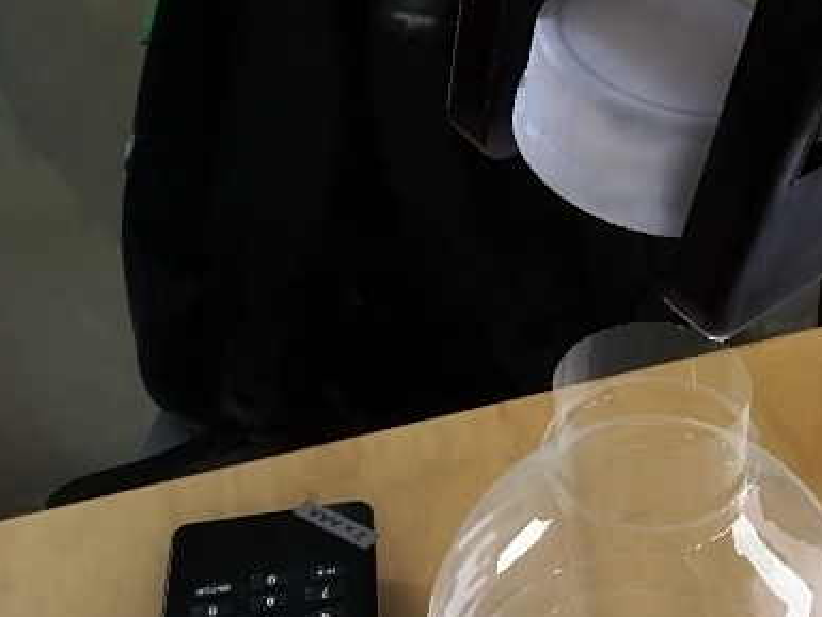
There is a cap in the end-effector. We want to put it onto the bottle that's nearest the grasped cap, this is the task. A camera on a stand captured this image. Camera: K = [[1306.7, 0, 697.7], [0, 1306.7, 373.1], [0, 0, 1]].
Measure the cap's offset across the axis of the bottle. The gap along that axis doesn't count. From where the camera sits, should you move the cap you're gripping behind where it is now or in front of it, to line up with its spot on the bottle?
Behind

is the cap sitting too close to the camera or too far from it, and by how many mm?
too close to the camera, 3 mm

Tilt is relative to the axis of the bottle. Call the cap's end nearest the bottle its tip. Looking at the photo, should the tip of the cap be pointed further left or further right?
It should be pointed further right.

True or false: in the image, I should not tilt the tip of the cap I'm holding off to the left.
True

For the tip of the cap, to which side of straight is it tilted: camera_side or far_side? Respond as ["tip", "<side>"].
["tip", "far_side"]

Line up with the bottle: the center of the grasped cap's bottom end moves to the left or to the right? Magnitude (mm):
0 mm

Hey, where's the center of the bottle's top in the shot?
(651, 442)

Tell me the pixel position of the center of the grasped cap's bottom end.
(653, 144)

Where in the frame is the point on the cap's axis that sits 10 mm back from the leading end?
(676, 60)

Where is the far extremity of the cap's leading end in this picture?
(657, 66)

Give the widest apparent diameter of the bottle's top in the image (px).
223 px

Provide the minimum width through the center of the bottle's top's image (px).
152 px

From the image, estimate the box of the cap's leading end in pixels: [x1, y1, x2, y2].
[512, 61, 788, 238]

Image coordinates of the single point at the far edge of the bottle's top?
(652, 370)

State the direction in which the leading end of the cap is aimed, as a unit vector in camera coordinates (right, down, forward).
[-0.24, 0.68, 0.70]

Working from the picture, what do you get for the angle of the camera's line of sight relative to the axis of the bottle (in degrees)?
47°

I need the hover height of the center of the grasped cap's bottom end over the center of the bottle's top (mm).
44 mm

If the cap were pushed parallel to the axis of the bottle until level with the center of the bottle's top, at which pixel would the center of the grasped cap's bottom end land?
(651, 461)

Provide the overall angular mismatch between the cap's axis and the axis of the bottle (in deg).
14°
